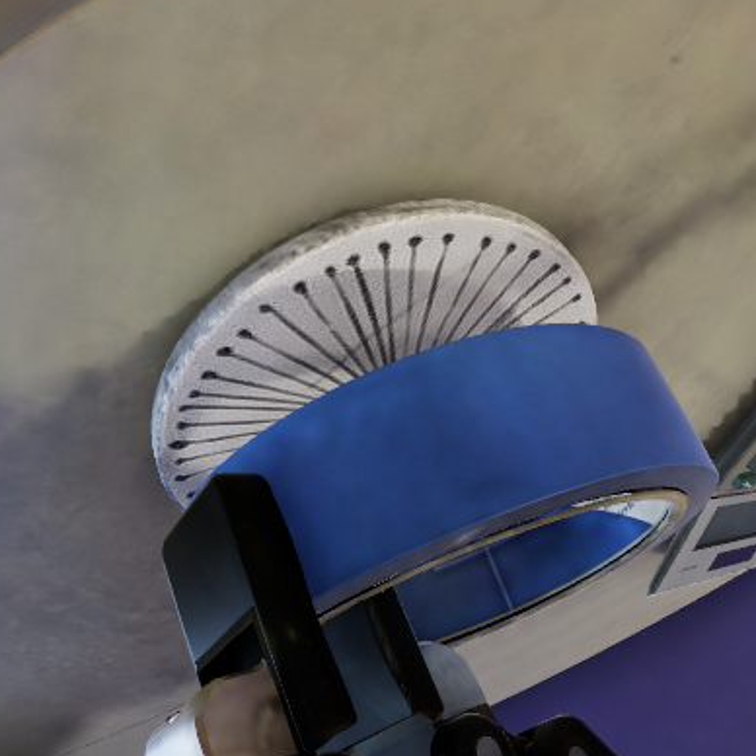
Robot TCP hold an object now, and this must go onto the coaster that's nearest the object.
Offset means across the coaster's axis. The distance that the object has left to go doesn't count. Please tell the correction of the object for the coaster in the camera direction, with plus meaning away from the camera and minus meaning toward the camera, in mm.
+11 mm
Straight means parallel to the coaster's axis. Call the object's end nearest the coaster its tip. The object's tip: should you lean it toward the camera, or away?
away
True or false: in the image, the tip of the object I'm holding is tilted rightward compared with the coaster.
True
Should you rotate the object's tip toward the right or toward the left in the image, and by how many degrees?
Toward the left, 4°
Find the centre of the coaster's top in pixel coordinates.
(392, 418)
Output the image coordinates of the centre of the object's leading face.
(432, 478)
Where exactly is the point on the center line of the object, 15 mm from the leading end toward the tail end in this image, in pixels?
(461, 549)
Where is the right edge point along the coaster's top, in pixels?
(599, 316)
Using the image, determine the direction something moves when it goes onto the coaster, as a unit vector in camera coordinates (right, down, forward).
[-0.32, -0.77, 0.54]
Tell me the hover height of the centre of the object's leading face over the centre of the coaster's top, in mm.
25
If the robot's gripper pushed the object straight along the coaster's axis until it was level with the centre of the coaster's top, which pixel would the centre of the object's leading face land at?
(385, 385)
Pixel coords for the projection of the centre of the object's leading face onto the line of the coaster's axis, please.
(436, 508)
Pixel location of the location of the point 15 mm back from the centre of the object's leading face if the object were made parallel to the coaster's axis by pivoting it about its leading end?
(464, 543)
